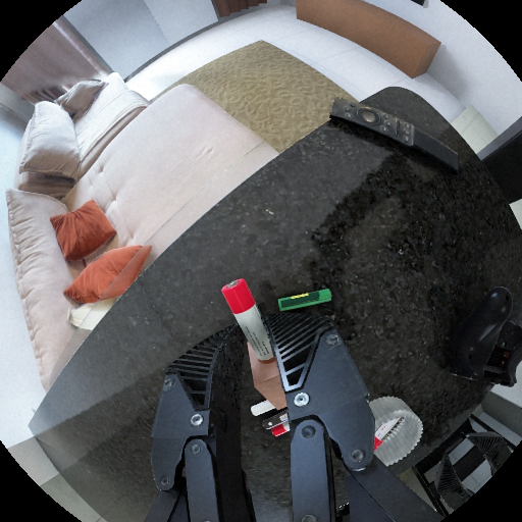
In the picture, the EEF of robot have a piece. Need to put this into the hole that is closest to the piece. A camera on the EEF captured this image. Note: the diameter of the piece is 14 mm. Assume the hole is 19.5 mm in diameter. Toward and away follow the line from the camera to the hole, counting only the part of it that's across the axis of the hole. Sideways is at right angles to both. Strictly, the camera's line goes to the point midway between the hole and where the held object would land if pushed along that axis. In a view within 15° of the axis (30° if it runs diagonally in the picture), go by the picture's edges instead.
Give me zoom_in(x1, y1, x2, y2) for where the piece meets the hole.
zoom_in(190, 290, 300, 400)
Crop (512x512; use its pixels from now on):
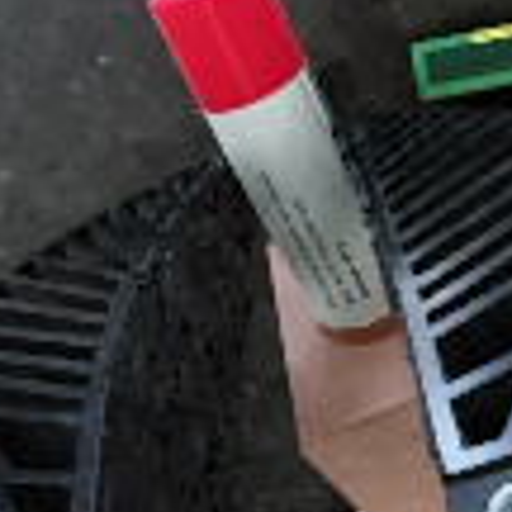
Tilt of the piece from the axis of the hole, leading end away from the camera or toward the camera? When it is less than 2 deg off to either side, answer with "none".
Toward
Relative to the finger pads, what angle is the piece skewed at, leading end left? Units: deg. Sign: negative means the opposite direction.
-4
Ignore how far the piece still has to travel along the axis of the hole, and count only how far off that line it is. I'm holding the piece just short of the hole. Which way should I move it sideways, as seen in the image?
Right.
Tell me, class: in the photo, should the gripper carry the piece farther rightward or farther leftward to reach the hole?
It should carry it farther rightward.
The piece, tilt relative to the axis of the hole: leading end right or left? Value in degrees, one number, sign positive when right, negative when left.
-6
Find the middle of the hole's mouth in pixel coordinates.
x=377, y=288
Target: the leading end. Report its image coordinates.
x=364, y=295
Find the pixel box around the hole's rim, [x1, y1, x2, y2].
[312, 235, 443, 345]
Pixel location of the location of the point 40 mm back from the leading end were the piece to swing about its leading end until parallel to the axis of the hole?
x=210, y=77
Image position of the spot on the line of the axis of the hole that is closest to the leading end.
x=371, y=281
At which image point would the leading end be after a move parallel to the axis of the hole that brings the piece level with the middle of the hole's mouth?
x=369, y=302
